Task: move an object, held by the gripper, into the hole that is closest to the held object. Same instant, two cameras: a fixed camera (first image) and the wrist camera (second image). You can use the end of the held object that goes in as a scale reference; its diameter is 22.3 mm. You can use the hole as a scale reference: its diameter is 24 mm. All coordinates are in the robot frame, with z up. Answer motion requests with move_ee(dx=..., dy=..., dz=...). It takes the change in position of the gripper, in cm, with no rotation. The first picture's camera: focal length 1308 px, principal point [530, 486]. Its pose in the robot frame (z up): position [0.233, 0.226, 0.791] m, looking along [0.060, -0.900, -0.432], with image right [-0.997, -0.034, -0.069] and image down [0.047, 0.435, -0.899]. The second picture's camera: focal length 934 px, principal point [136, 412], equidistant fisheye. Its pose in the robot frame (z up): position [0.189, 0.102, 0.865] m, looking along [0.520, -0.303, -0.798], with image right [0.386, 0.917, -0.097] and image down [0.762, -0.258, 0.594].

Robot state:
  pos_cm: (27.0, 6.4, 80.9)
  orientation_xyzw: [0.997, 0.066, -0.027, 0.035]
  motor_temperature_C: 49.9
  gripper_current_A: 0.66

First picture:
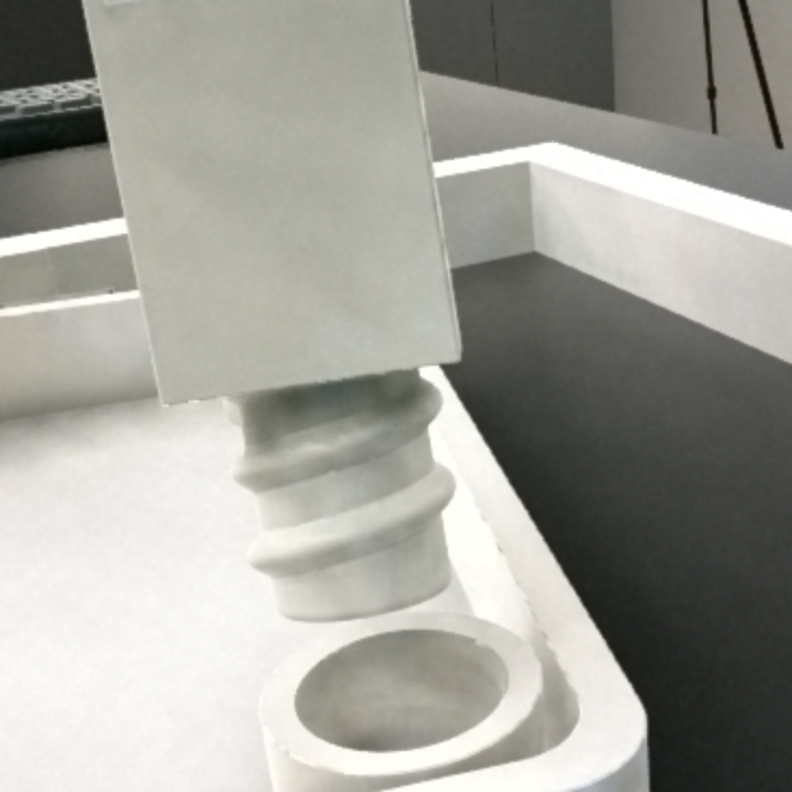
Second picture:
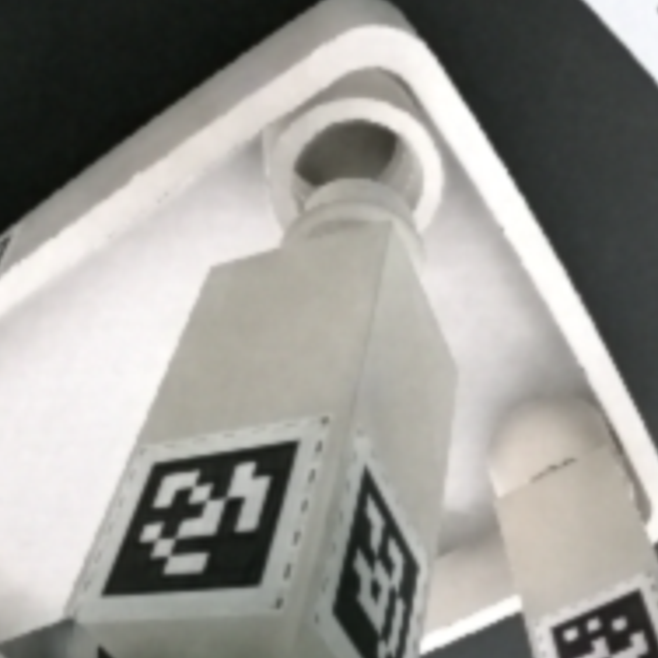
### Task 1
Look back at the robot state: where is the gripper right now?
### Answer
(27.0, 6.4, 80.9)

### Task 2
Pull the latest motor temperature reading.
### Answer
49.9 C

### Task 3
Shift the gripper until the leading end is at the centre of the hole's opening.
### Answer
move_ee(dx=-0.3, dy=0.2, dz=-1.1)
